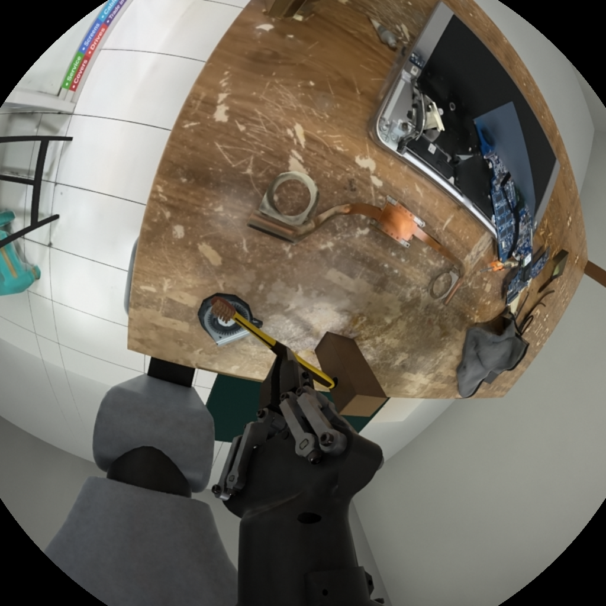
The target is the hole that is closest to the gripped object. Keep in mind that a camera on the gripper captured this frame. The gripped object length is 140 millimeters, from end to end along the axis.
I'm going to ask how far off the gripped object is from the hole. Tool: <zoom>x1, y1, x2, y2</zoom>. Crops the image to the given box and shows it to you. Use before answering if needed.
<zoom>270, 350, 370, 450</zoom>
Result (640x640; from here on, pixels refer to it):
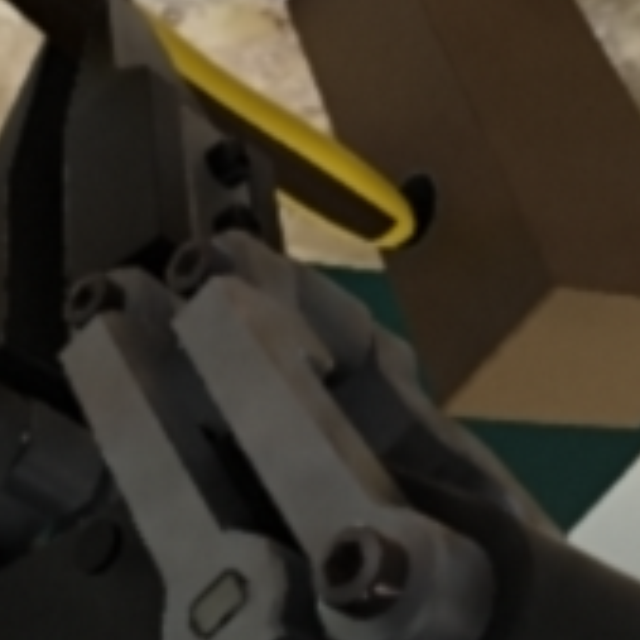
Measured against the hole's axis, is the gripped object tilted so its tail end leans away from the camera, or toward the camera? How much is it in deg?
Toward, 10 degrees
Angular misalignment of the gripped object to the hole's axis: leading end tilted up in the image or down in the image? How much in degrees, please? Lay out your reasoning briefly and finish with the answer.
Leading end at [402, 233]
50 mm back along its center line: [178, 80]
If it were straight, that would be at [109, 178]
The difference has a component of 109.2 px up in the image
At about 7.29 px/mm, that's 109.2 / 7.29 = 15.0 mm
Its tail end leans asin(15.0 / 50) = 17° that way, so its leading end points down in the image
=> Down, 17 degrees
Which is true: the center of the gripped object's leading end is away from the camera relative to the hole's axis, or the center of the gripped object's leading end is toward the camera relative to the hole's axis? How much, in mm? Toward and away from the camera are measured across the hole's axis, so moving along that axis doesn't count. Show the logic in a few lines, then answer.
Leading end at [402, 233], hole at [412, 211]
Gap along the axis ≈ 3.4 mm
Pushed straight in, it lands at [420, 236]
Its miss has a component of 12.8 px toward the camera
Scale that way ≈ 3.79 px/mm
Offset = 12.8 / 3.79 = 3.4 mm
=> Toward, 3.4 mm
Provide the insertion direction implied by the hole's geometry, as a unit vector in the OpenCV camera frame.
[0.86, 0.31, 0.40]
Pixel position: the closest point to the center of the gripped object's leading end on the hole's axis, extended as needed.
[394, 208]
